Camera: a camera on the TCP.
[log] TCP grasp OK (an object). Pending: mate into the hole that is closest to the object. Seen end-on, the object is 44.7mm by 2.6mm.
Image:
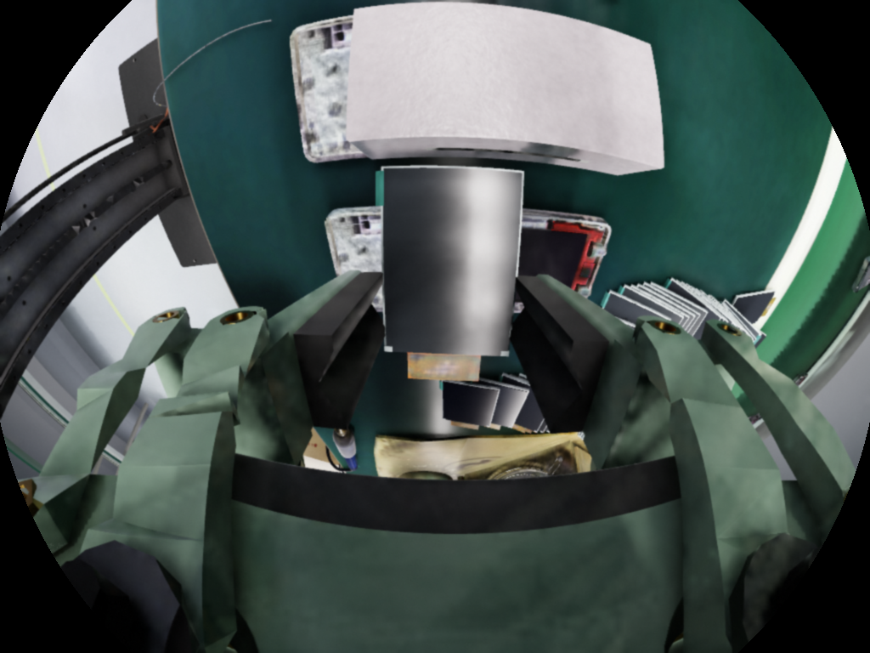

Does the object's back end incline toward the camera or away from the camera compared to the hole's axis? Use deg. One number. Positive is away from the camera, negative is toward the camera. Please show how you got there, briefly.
If it were straight, the object would be seen about 80° from end-on
It's seen about 81° from end-on
Its back end leans 81 - 80 = 1° away from the camera, so its leading end points toward the camera
=> +1
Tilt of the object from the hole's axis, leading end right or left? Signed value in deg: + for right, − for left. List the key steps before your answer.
Leading end at (449,165)
50 mm back along its center line: (446,323)
If it were straight, that would be at (448,324)
The difference has a component of 2.1 px left
At about 3.06 px/mm, that's 2.1 / 3.06 = 0.7 mm
Its back end leans asin(0.7 / 50) = 1° that way, so its leading end points right
=> +1
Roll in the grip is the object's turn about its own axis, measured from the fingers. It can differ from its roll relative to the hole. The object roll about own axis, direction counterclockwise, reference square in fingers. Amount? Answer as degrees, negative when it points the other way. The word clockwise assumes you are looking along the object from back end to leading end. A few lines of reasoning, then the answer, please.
Across its leading end, its midline runs from (375,167) to (523,169)
Square in the fingers, that would run from (375,166) to (523,169)
So it's rolled about 2° counterclockwise
=> +2
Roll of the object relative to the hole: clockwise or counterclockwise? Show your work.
Across its leading end, its midline runs from (375,167) to (523,169)
Matched to the hole, that would run from (374,166) to (523,169)
So it's rolled about 2° counterclockwise
=> counterclockwise
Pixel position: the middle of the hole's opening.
(510,151)
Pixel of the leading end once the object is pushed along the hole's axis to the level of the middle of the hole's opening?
(449,150)
